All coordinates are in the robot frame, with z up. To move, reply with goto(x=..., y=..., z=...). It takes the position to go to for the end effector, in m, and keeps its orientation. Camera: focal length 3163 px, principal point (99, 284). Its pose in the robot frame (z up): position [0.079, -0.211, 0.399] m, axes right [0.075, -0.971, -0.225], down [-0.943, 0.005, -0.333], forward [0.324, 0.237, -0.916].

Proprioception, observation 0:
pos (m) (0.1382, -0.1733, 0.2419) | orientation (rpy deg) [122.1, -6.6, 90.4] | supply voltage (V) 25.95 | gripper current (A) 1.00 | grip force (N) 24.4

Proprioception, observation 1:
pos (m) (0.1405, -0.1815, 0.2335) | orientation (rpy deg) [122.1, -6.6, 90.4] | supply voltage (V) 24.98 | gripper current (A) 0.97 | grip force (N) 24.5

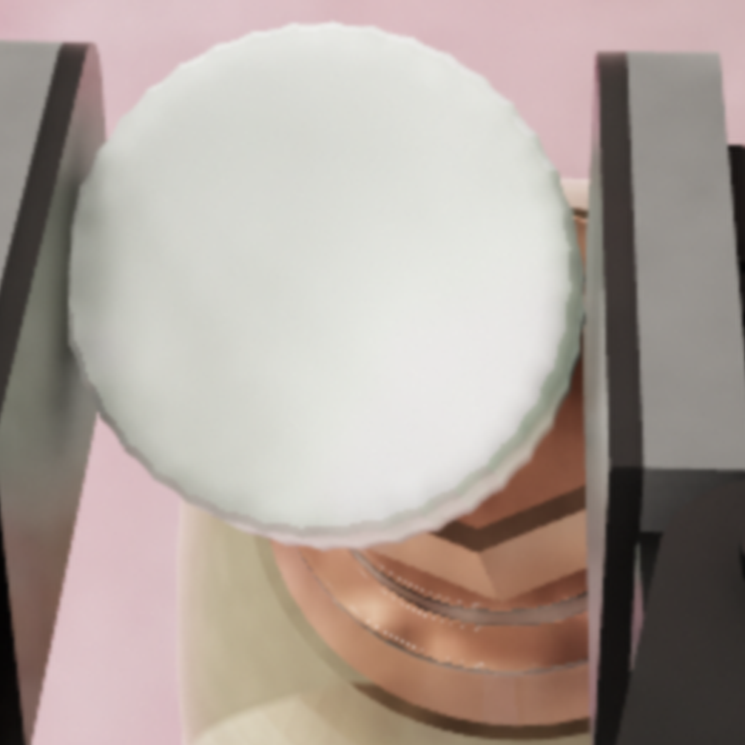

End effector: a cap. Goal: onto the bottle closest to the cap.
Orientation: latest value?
[122.1, -6.6, 90.4]
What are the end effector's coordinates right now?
(0.1405, -0.1815, 0.2335)
